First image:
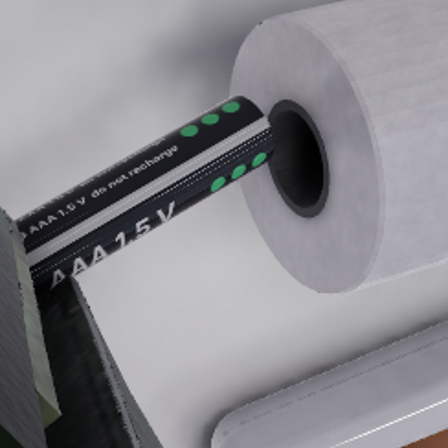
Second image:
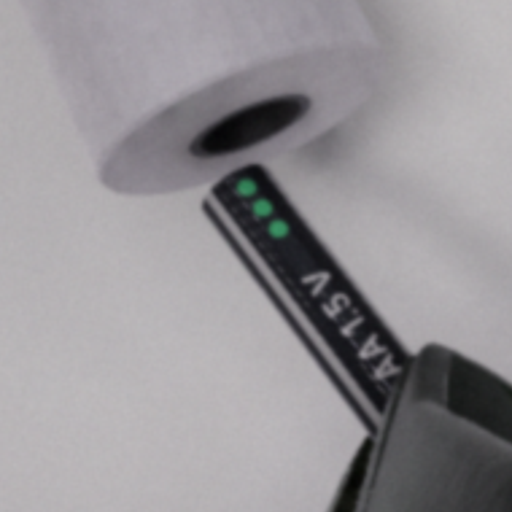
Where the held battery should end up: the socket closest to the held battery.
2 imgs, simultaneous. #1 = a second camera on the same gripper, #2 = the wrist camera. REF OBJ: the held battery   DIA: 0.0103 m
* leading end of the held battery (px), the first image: [254, 126]
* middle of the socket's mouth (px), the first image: [295, 159]
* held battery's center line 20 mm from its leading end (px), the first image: [136, 194]
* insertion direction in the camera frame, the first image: [0.93, -0.26, 0.27]
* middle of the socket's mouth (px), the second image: [251, 127]
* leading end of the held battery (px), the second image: [233, 186]
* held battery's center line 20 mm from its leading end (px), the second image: [321, 301]
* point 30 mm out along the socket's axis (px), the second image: [349, 329]
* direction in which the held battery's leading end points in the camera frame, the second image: [-0.63, -0.75, 0.21]
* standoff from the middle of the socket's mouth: 6 mm
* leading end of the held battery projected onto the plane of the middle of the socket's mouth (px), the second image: [214, 148]
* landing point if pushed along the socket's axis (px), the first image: [290, 117]
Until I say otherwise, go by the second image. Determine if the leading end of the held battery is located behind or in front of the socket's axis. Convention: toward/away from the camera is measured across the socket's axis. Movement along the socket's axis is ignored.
behind
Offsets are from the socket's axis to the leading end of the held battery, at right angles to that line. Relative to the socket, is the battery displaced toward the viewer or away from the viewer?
Away from the viewer
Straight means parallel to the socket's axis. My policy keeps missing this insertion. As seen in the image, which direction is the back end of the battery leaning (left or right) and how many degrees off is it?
Right, 11 degrees
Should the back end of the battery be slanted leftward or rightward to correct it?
It should be slanted leftward.
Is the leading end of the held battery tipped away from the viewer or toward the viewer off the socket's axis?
away
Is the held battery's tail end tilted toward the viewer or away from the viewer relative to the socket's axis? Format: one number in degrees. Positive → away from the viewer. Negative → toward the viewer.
-9
